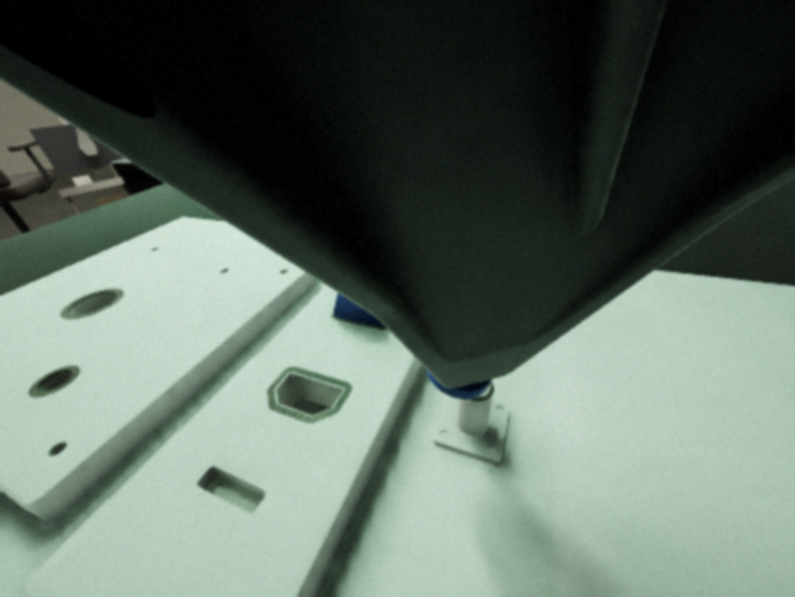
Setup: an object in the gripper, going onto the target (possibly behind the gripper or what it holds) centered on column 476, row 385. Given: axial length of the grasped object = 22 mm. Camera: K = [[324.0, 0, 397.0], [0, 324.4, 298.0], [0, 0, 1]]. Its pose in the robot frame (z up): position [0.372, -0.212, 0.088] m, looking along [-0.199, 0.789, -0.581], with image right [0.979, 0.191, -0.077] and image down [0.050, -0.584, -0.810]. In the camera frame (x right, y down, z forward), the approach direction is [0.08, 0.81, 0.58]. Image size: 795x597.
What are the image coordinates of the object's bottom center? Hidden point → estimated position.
[457, 369]
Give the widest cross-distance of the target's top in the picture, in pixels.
36
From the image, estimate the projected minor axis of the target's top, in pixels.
27
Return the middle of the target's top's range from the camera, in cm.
8.4 cm
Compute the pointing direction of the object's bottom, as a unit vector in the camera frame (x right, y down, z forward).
[-0.11, 0.71, 0.69]
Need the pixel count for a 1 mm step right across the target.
4.3
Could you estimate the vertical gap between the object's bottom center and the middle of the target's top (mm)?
10.2
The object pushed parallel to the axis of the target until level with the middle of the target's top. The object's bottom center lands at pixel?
[456, 399]
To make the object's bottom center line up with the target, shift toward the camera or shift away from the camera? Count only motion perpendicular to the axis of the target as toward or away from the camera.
away
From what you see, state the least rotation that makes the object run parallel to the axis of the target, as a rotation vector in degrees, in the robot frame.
[-6, -12, 0]
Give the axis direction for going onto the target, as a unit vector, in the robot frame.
[0.00, 0.00, -1.00]
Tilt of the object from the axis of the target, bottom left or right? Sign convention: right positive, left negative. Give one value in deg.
-12
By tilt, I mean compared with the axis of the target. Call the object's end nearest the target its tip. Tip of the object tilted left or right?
Left
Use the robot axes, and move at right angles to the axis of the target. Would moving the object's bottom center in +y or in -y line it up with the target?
+y
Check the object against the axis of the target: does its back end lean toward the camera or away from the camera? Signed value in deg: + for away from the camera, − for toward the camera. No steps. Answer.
-6
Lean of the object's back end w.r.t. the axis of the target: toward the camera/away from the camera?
toward
